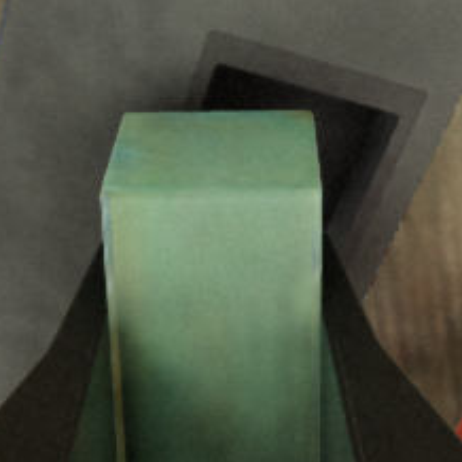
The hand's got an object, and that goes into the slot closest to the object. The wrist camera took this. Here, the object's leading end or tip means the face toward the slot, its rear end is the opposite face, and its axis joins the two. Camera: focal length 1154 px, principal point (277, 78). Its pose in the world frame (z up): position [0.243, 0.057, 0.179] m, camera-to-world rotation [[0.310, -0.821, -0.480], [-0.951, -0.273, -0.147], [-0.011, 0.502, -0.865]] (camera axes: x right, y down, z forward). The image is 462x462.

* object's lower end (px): (222, 281)
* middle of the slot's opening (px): (251, 237)
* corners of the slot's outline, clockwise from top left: (216, 62), (401, 115), (281, 383), (119, 343)
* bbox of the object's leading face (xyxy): [123, 108, 313, 436]
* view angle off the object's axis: 29.4°
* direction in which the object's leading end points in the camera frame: [-0.01, -0.33, 0.94]
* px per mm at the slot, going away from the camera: 4.7
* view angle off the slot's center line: 38.0°
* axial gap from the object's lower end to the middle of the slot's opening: 9 mm
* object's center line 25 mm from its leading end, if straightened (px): (213, 393)
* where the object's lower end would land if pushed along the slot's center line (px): (225, 247)
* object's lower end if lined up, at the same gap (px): (249, 270)
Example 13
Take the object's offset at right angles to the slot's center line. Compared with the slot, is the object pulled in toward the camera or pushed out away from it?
Pushed out
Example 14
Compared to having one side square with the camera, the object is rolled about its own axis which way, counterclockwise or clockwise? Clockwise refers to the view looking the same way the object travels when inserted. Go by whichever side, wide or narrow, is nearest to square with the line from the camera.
counterclockwise
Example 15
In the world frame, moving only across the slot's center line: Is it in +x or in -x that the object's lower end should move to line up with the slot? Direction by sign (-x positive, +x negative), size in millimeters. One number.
-4
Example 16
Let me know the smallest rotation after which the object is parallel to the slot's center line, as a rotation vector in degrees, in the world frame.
[2, -11, 0]
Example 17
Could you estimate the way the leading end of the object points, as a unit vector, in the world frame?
[-0.18, -0.04, -0.98]
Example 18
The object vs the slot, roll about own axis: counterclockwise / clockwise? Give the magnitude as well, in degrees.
counterclockwise, 18.4°
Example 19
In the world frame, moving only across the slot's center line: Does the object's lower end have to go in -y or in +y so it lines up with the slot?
-y
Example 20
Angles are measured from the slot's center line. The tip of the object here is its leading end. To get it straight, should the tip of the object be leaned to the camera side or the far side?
Lean it 10.8° to the camera side.
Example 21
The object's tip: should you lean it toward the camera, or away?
toward
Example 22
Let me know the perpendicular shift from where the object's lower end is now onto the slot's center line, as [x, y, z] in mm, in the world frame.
[3.5, -3.6, 0.0]
